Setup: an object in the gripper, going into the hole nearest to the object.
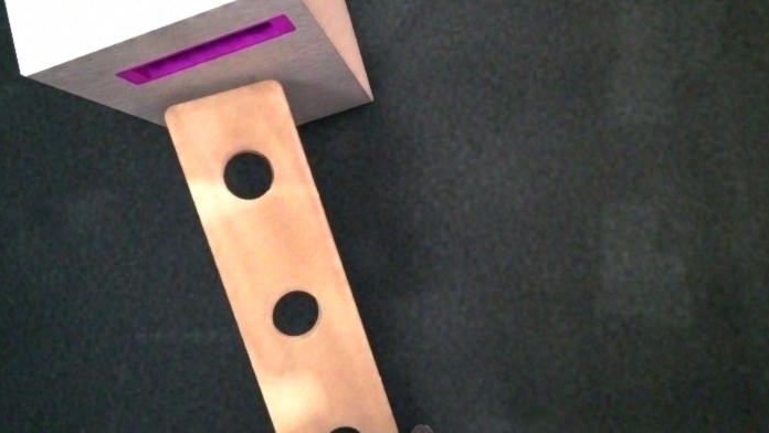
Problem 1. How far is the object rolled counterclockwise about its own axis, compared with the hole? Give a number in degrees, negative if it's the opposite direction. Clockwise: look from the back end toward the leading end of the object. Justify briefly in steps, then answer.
Across its leading end, its midline runs from [163, 109] to [275, 78]
Matched to the hole, that would run from [170, 112] to [273, 74]
So it's rolled about 22° clockwise
So: -22
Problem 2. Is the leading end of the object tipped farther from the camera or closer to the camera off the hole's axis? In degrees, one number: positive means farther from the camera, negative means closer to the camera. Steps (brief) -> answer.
If it were straight, the object would be seen about 70° from end-on
It's seen about 79° from end-on
Its back end leans 79 - 70 = 9° farther from the camera, so its leading end points closer to the camera
So: -9
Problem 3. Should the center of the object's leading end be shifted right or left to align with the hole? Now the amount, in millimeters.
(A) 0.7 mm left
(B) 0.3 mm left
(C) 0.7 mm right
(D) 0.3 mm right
A
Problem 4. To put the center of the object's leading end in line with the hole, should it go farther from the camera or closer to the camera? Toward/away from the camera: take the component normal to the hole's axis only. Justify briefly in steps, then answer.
Leading end at [221, 93], hole at [207, 51]
Gap along the axis ≈ 2.3 mm
Pushed straight in, it lands at [218, 84]
Its miss has a component of 34.6 px farther from the camera
Scale that way ≈ 1.72 px/mm
Offset = 34.6 / 1.72 = 20.1 mm
So: Closer
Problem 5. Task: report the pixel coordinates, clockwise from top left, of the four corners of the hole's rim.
[131, 70], [269, 21], [280, 33], [150, 79]
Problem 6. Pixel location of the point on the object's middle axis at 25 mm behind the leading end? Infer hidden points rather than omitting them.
[254, 190]
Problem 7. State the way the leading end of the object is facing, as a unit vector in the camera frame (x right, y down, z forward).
[-0.32, -0.95, -0.06]
